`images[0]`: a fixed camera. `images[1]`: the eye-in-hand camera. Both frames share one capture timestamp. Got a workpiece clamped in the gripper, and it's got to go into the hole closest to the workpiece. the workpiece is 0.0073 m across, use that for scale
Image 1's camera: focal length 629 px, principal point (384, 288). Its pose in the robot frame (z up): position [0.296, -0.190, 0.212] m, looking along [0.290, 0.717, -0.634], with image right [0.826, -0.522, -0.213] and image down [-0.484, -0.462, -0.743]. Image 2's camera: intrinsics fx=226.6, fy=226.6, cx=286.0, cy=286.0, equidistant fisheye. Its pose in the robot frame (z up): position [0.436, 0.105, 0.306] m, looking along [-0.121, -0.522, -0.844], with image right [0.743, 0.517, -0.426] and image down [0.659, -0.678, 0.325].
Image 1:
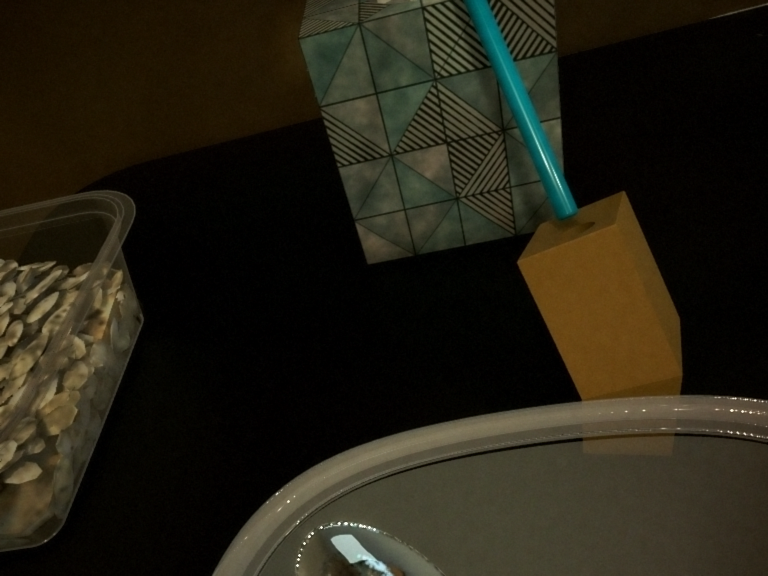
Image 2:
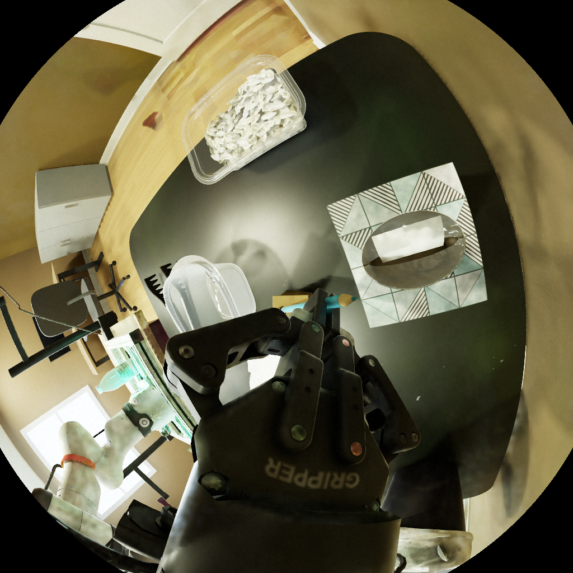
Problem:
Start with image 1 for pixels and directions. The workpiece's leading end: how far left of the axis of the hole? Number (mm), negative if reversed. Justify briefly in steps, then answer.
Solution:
Leading end at (569, 217), hole at (576, 230)
Gap along the axis ≈ 4.2 mm
Pushed straight in, it lands at (574, 229)
Its miss has a component of 1.9 px left
Scale that way ≈ 3.16 px/mm
Offset = 1.9 / 3.16 = 0.6 mm
Answer: 0.6

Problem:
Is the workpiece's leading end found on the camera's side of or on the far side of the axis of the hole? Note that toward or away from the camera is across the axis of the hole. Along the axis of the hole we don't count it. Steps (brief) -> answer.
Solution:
Leading end at (569, 217), hole at (576, 230)
Gap along the axis ≈ 4.2 mm
Pushed straight in, it lands at (574, 229)
Its miss has a component of 2.2 px away from the camera
Scale that way ≈ 0.64 px/mm
Offset = 2.2 / 0.64 = 3.4 mm
Answer: far side

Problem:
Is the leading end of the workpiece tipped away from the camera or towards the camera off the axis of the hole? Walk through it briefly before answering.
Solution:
If it were straight, the workpiece would be seen about 79° from end-on
It's seen about 97° from end-on
Its tail end leans 97 - 79 = 18° away from the camera, so its leading end points towards the camera
Answer: towards
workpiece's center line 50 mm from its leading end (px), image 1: (511, 85)
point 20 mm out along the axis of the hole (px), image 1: (552, 175)
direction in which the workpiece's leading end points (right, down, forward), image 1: [0.36, 0.93, -0.13]
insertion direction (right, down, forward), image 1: [0.45, 0.88, 0.17]
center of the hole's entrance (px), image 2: (281, 310)
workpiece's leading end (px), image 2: (283, 309)
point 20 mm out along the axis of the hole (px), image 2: (279, 311)
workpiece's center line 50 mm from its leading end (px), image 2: (294, 308)
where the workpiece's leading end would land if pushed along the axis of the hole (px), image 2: (284, 309)
